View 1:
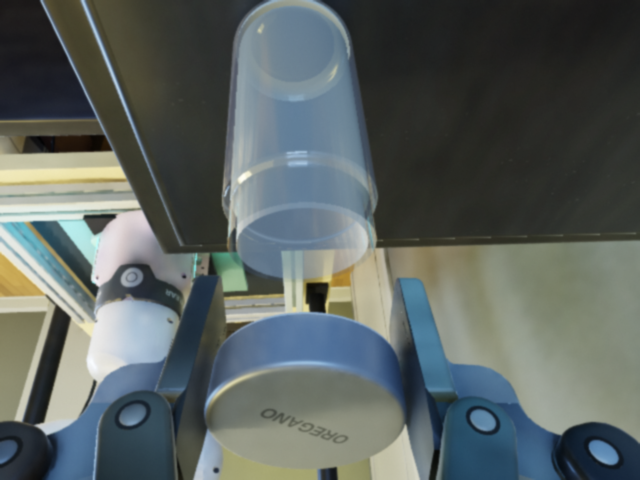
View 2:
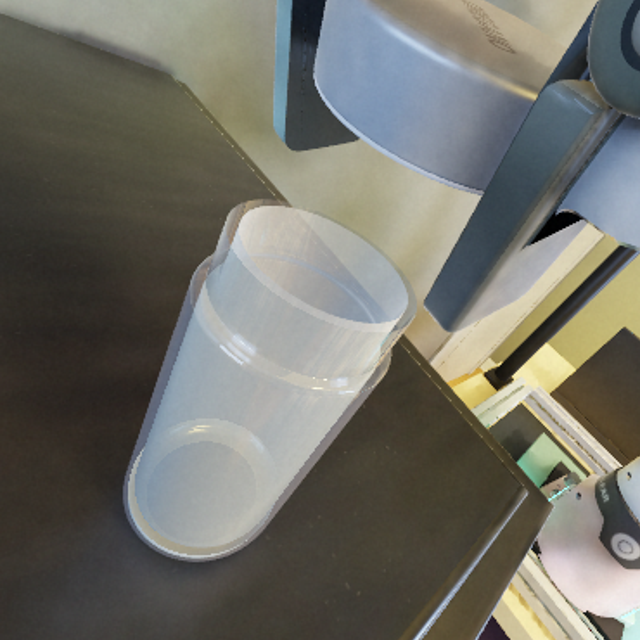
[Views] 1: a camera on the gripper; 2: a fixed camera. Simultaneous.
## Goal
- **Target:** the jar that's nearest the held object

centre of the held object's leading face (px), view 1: (306, 372)
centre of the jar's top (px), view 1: (300, 211)
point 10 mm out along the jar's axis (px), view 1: (301, 241)
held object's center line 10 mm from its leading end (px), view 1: (306, 410)
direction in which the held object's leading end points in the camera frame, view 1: [-0.01, -0.63, 0.77]
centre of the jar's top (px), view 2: (306, 304)
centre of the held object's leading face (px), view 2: (443, 117)
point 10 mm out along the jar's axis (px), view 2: (326, 267)
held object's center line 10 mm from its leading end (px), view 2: (472, 53)
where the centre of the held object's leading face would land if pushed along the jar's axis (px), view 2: (333, 301)
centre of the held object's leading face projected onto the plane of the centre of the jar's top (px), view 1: (300, 227)
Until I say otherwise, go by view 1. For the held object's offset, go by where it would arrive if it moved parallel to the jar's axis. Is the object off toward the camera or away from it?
away
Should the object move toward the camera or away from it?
toward
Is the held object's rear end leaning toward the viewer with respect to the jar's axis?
yes
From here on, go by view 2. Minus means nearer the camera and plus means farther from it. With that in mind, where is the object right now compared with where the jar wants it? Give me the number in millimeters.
+6.3 mm
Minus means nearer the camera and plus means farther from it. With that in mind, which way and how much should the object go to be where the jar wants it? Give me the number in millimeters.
-6.3 mm
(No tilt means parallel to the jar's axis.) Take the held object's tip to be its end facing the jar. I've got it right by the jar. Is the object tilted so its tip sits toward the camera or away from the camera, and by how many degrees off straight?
Tip away from the camera, 16.1°
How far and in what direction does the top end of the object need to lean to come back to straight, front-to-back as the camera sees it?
16.1° away from the camera
